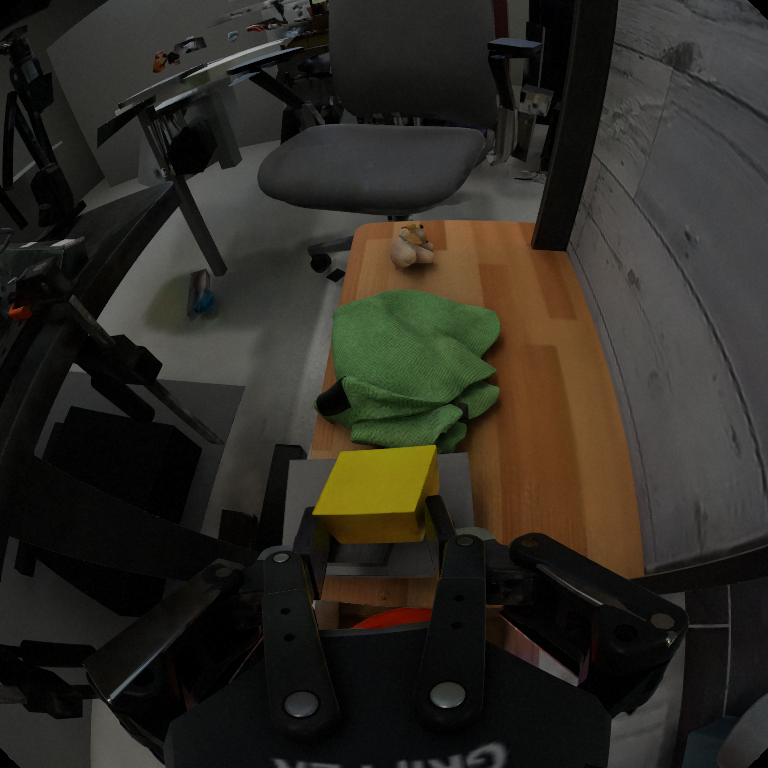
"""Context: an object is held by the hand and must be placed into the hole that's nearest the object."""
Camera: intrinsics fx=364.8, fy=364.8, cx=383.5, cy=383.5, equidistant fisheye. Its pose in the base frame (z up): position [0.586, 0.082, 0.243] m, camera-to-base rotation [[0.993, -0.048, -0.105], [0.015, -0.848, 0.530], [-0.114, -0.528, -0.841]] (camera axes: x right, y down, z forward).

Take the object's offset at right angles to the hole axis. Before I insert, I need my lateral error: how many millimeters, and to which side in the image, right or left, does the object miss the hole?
21.6 mm, right
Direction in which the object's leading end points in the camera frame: [0.17, 0.63, 0.75]
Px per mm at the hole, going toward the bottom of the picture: 1.8

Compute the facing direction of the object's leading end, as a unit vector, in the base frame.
[0.06, -0.14, -0.99]

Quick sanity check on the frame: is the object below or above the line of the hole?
Above

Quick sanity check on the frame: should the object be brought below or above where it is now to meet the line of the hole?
Below

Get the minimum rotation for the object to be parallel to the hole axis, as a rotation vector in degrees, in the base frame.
[8, 3, 0]

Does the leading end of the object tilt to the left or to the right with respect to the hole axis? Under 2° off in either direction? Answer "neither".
Right
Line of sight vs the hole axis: 14°

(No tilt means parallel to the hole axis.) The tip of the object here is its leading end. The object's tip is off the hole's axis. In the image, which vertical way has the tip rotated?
Down
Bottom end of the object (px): (390, 515)

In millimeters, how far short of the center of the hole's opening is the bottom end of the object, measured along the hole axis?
Can't tell exactly from nearly end-on: roughly 9 to 30 mm. A look from the side would help.

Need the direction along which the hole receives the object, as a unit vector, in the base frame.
[0.00, 0.00, -1.00]

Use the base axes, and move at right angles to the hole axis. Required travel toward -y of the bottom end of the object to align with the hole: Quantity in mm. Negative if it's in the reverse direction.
+7.2
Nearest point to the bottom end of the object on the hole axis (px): (345, 530)

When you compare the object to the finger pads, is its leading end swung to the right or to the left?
Right
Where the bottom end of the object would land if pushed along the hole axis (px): (394, 523)

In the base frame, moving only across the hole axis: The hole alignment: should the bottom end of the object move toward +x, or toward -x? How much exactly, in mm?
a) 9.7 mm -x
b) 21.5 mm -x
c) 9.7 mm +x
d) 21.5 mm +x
b
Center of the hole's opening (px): (353, 536)
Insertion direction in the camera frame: [0.11, 0.53, 0.84]
